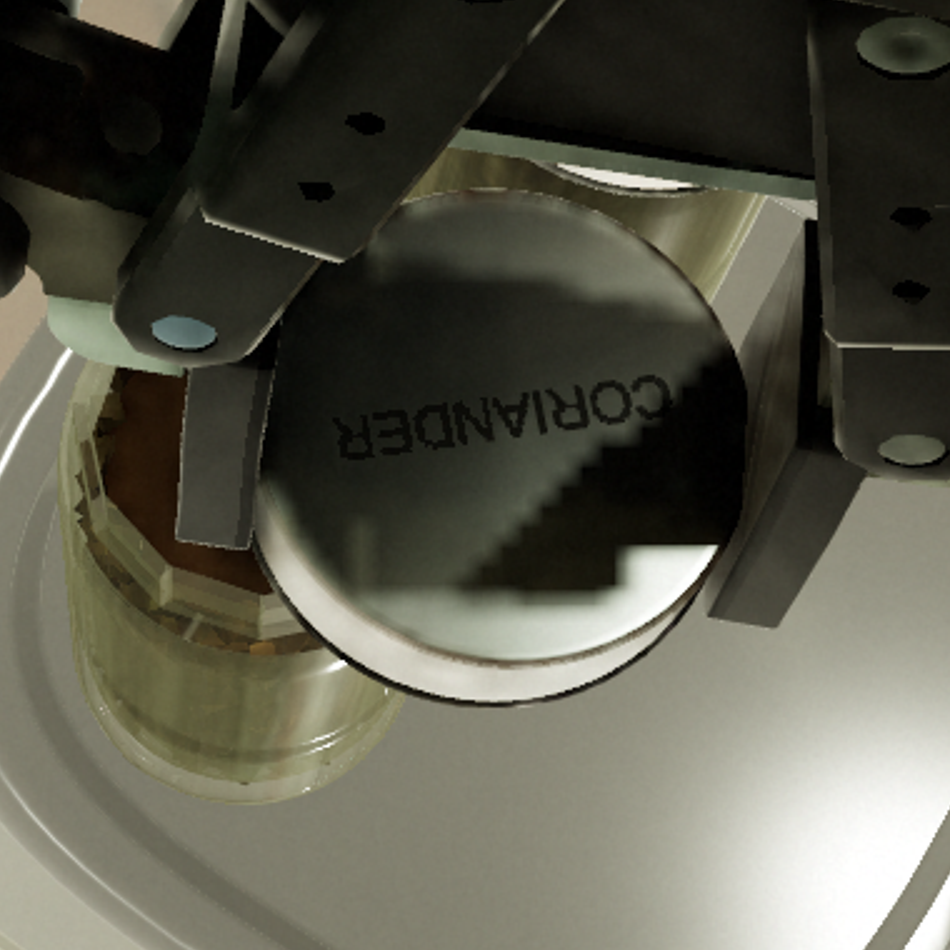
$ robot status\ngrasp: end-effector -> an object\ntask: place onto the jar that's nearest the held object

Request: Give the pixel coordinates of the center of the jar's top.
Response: (273, 413)
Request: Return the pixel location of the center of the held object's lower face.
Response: (480, 467)
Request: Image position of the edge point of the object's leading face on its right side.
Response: (722, 527)
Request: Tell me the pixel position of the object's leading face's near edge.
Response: (427, 703)
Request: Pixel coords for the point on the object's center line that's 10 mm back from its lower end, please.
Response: (495, 433)
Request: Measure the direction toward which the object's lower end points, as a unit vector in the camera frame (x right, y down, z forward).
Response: [-0.03, 0.36, 0.93]
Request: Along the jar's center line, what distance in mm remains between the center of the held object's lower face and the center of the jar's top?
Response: 6.9 mm
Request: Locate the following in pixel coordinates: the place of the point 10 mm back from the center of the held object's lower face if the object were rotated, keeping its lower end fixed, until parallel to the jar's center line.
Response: (493, 431)
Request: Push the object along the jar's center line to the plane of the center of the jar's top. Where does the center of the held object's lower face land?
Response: (472, 490)
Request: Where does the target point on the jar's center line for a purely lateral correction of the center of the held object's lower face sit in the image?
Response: (276, 388)
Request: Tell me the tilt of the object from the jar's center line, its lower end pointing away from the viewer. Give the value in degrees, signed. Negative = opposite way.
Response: 0.9
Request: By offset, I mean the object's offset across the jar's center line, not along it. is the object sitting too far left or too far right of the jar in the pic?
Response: too far right
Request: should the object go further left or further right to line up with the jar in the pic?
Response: further left
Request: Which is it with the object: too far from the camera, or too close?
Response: Too close to the camera, 2.7 mm.
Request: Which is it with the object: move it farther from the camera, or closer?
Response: Move it farther from the camera, 2.7 mm.
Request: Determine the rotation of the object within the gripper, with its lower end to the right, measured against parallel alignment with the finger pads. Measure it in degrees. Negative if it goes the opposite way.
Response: 0.4
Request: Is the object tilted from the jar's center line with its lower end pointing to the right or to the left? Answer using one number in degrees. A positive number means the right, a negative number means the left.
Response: -0.8
